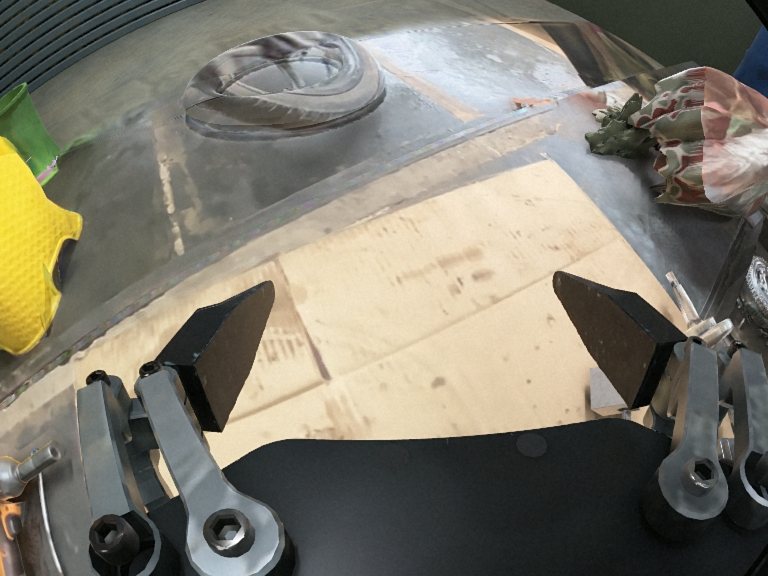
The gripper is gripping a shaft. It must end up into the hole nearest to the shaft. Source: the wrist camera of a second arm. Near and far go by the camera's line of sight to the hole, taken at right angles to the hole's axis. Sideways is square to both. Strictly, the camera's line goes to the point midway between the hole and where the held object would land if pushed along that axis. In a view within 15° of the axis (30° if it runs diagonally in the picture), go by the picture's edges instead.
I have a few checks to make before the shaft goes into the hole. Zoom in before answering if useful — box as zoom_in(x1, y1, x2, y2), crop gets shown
zoom_in(560, 370, 660, 470)
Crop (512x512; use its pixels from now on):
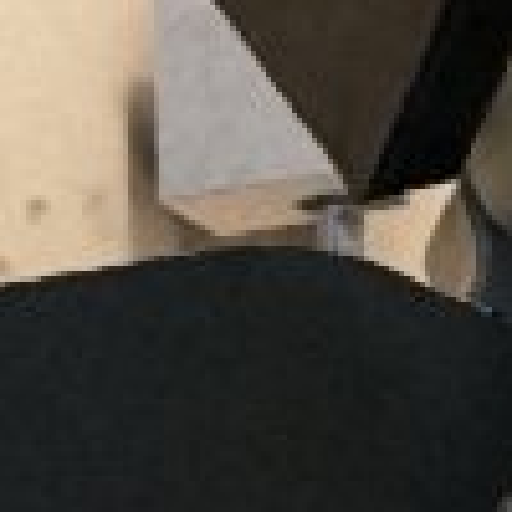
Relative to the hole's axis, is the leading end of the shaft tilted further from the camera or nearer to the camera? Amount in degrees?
1.3° further
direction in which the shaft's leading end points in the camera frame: [0.18, -0.85, 0.50]
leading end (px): (341, 211)
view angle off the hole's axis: 78.4°
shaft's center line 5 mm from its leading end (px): (342, 236)
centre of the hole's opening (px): (334, 202)
